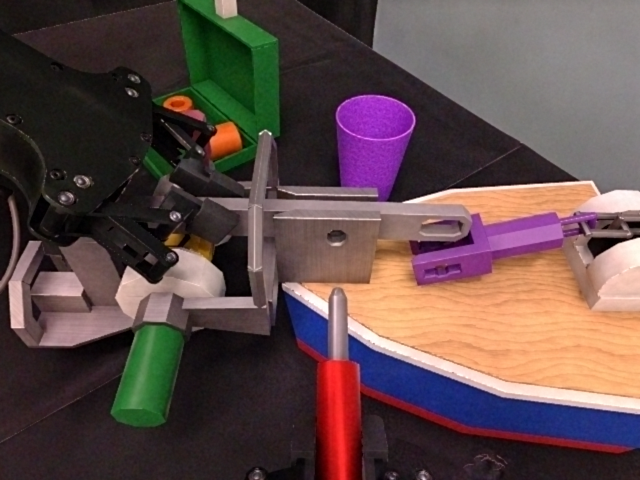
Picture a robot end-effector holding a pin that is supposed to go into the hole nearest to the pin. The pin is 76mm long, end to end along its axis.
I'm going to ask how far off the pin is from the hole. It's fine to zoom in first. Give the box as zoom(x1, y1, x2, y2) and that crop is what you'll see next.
zoom(240, 190, 440, 390)
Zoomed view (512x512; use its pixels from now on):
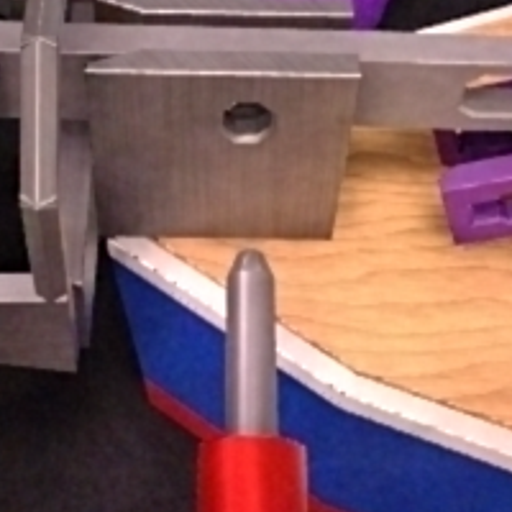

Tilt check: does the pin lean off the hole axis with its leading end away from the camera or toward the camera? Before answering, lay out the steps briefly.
Leading end at (250, 253)
30 mm back along its center line: (251, 429)
If it were straight, that would be at (253, 417)
The difference has a component of 14.2 px away from the camera
At about 3.02 px/mm, that's 14.2 / 3.02 = 4.7 mm
Its rear end leans asin(4.7 / 30) = 9° that way, so its leading end points toward the camera
Final answer: toward

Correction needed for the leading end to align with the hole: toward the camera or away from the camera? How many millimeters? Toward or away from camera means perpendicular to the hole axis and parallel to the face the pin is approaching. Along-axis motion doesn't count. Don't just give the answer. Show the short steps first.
Leading end at (250, 253), hole at (247, 122)
Gap along the axis ≈ 32.1 mm
Pushed straight in, it lands at (247, 111)
Its miss has a component of 10.7 px toward the camera
Scale that way ≈ 3.53 px/mm
Offset = 10.7 / 3.53 = 3.0 mm
Final answer: away, 3.0 mm

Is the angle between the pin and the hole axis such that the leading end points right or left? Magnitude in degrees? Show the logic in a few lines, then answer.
Leading end at (250, 253)
30 mm back along its center line: (251, 429)
If it were straight, that would be at (253, 417)
The difference has a component of 2.7 px left
At about 6.54 px/mm, that's 2.7 / 6.54 = 0.4 mm
Its rear end leans asin(0.4 / 30) = 1° that way, so its leading end points right
Final answer: right, 1°
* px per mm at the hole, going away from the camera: 3.5
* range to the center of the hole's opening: 21.6 cm
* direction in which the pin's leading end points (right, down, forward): [0.02, -0.85, 0.53]
